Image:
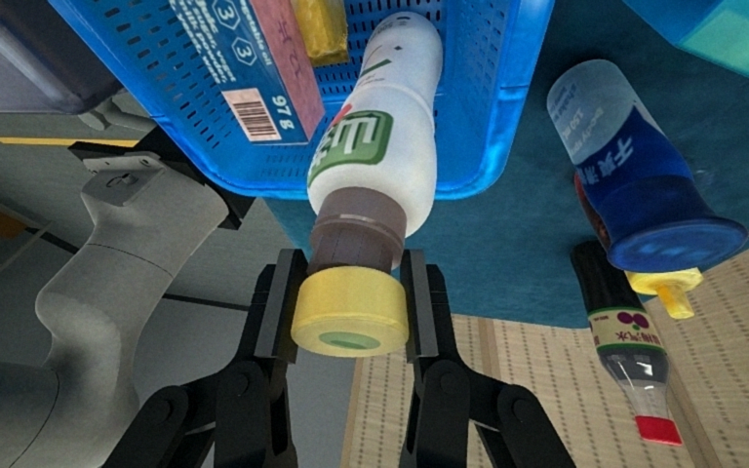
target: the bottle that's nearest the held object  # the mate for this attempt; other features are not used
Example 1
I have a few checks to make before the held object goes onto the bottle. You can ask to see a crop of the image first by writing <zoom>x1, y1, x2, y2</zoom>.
<zoom>250, 210, 440, 400</zoom>
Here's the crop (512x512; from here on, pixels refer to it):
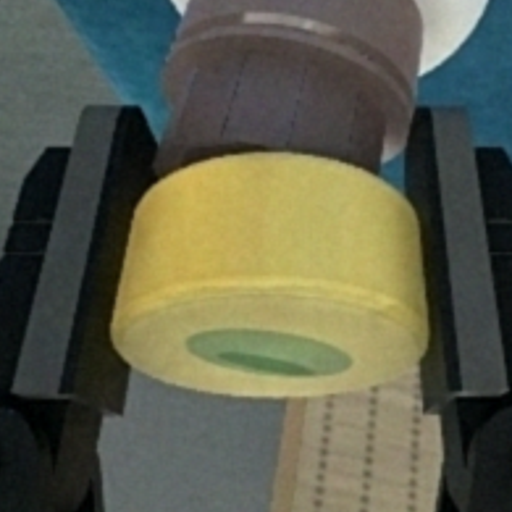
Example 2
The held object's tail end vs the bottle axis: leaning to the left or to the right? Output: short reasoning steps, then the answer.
Leading end at (278, 226)
10 mm back along its center line: (274, 293)
If it were straight, that would be at (262, 295)
The difference has a component of 11.6 px to the right
At about 7.41 px/mm, that's 11.6 / 7.41 = 1.6 mm
Its tail end leans asin(1.6 / 10) = 9° that way, so its leading end points to the left
Answer: Right
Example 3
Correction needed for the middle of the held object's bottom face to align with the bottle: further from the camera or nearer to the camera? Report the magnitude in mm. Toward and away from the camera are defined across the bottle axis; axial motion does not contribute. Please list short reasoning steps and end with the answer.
Leading end at (278, 226), bottle at (263, 196)
Gap along the axis ≈ 5.4 mm
Pushed straight on, it lands at (286, 191)
Its miss has a component of 9.4 px nearer to the camera
Scale that way ≈ 2.63 px/mm
Offset = 9.4 / 2.63 = 3.6 mm
Answer: Further, 3.6 mm
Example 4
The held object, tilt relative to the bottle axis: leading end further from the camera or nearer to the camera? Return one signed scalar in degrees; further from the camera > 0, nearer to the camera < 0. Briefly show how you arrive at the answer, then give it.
If it were straight, the held object would be seen about 70° from end-on
It's seen about 62° from end-on
Its tail end leans 70 - 62 = 8° nearer to the camera, so its leading end points further from the camera
Answer: 8
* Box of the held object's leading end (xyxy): [135, 147, 417, 284]
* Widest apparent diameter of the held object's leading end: 283 px
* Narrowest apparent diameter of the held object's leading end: 136 px
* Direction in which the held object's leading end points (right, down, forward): [-0.01, -0.76, 0.65]
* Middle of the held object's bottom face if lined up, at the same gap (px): (254, 229)
